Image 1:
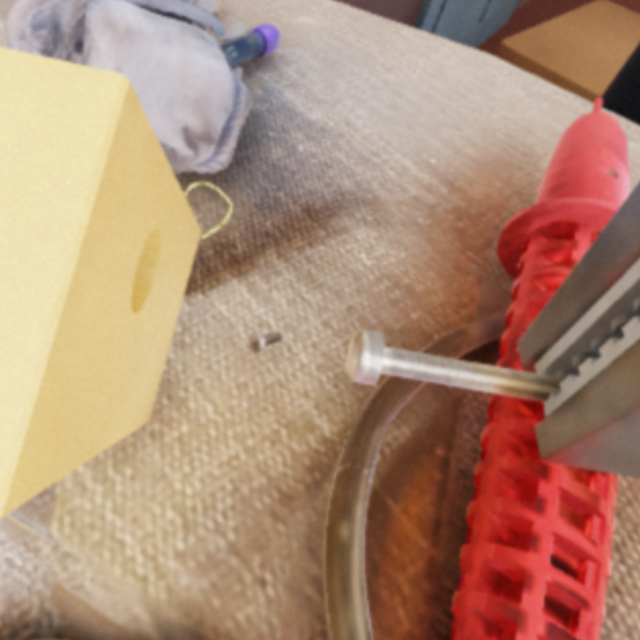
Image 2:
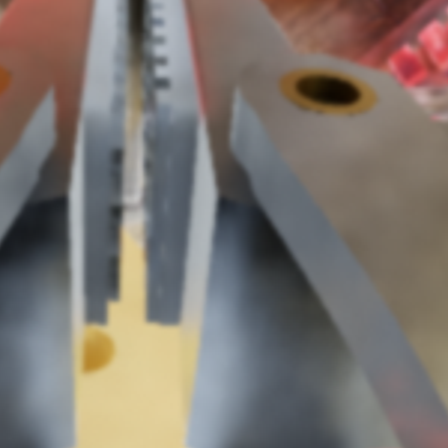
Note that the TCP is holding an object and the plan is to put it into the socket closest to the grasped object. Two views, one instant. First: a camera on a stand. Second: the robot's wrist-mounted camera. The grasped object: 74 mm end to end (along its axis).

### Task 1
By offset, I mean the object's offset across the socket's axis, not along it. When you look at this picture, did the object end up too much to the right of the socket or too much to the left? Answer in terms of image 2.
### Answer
right
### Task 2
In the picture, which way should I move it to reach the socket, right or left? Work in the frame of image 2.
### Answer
left
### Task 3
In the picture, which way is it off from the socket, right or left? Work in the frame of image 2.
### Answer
right
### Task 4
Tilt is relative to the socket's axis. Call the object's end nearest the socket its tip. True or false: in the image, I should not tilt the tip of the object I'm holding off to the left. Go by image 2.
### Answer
False
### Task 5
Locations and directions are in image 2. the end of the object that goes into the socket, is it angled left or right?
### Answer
right
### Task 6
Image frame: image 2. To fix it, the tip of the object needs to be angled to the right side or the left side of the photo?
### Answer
It needs to be angled to the left side.
